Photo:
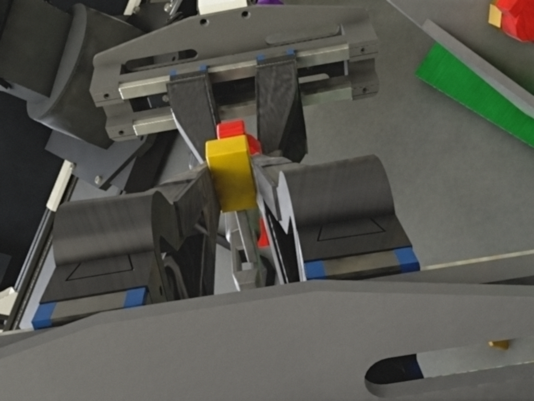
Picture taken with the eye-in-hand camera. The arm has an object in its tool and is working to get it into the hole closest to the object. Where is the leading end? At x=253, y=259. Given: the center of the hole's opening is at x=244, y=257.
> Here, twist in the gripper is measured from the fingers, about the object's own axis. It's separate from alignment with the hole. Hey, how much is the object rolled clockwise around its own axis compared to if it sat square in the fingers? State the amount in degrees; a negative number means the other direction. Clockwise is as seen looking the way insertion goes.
+0.6
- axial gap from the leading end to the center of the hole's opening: 0.6 mm
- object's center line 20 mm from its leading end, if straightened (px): x=242, y=218
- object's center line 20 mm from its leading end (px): x=243, y=215
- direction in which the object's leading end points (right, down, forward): [0.15, 0.75, 0.65]
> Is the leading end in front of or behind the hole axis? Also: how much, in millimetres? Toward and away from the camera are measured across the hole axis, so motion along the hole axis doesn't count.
2.2 mm in front
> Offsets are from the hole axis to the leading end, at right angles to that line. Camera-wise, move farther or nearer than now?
Farther
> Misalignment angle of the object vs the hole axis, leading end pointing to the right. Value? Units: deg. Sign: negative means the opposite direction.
-0.8
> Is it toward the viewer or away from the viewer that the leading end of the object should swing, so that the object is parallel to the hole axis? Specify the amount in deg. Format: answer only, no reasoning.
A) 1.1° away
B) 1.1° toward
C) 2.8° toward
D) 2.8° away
D
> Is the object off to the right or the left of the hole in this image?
The right
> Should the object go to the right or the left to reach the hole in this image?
The left
